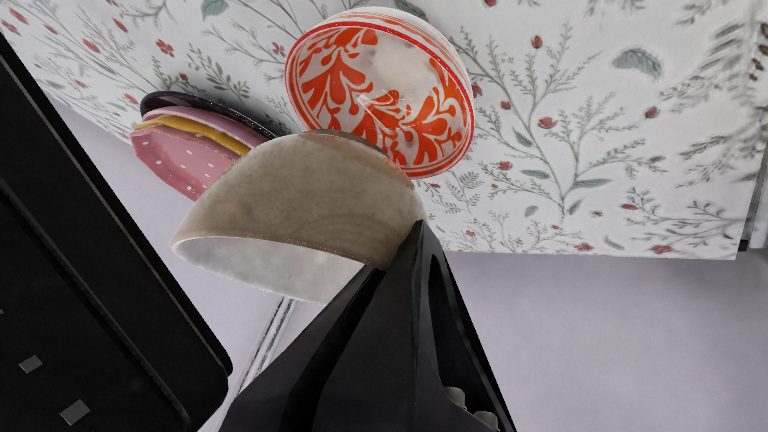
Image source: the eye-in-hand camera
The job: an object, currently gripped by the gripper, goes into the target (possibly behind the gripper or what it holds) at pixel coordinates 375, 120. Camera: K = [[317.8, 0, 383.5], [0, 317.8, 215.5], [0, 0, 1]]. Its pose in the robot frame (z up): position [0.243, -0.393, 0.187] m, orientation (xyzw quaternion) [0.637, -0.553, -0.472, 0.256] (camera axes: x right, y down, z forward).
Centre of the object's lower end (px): (342, 165)
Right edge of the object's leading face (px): (393, 182)
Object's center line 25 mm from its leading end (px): (331, 206)
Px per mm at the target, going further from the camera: 1.1
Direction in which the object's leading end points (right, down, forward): [0.16, -0.90, 0.41]
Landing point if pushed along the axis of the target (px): (365, 117)
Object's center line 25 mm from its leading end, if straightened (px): (323, 204)
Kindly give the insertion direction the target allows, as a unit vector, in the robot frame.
[0.00, 0.00, -1.00]
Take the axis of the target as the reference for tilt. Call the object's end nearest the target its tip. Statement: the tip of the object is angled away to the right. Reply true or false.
false
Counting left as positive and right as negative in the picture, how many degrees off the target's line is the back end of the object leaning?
-9°
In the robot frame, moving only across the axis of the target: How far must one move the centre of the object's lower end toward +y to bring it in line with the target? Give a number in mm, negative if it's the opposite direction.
-6.8
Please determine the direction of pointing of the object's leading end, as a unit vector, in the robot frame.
[0.04, 0.16, -0.99]
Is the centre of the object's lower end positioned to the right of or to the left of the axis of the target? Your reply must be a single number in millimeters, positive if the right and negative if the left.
-6.4
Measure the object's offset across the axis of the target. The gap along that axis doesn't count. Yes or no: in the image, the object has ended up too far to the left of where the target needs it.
Yes
